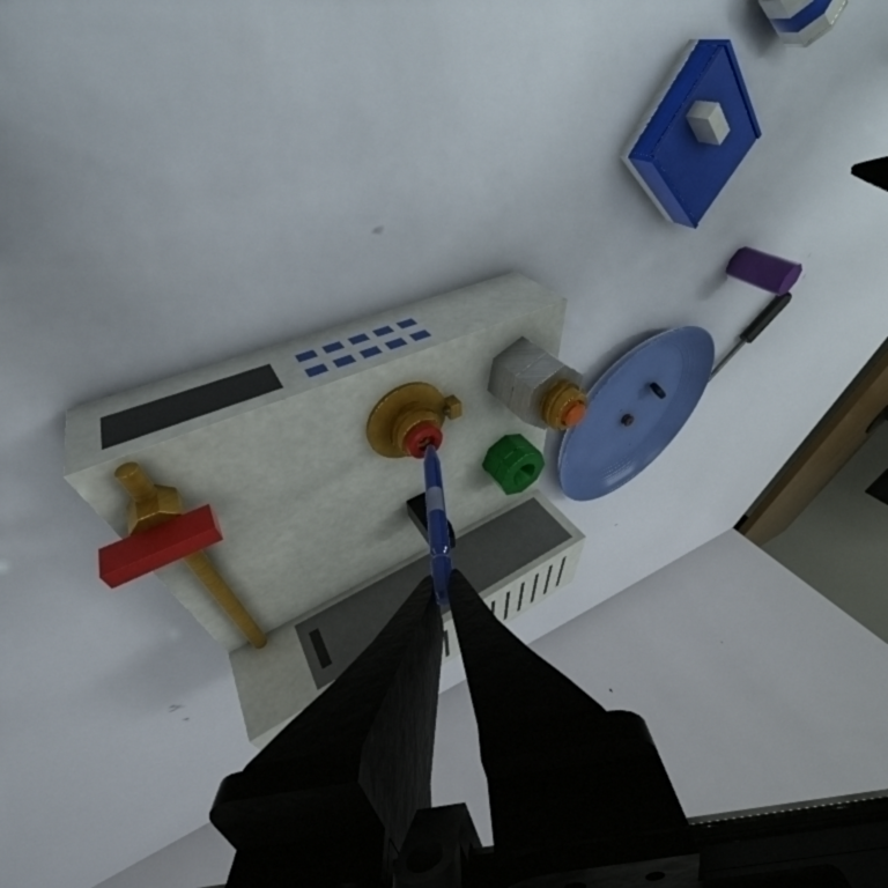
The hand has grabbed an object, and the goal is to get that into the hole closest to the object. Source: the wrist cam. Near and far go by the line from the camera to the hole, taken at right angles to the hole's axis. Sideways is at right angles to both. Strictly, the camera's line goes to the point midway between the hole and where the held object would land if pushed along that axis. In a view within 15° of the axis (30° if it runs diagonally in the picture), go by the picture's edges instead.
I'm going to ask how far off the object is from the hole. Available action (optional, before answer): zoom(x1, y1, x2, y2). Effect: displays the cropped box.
zoom(400, 400, 520, 520)
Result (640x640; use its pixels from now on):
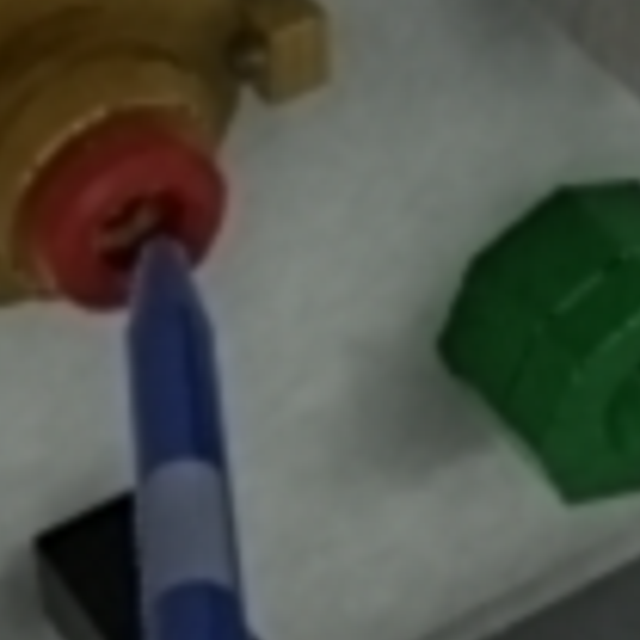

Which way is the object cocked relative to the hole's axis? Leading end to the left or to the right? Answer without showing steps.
right

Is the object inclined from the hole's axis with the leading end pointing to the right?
yes

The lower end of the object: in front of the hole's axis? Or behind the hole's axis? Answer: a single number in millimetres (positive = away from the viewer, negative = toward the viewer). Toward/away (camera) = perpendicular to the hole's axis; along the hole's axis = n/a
0
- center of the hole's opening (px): [147, 239]
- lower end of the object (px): [161, 249]
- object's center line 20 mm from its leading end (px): [176, 415]
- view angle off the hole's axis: 49 degrees
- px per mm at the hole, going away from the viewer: 7.3
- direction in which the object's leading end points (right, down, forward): [-0.09, -0.67, 0.73]
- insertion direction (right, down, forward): [-0.52, -0.58, 0.63]
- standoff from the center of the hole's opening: 2 mm
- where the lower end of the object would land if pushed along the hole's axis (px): [150, 235]
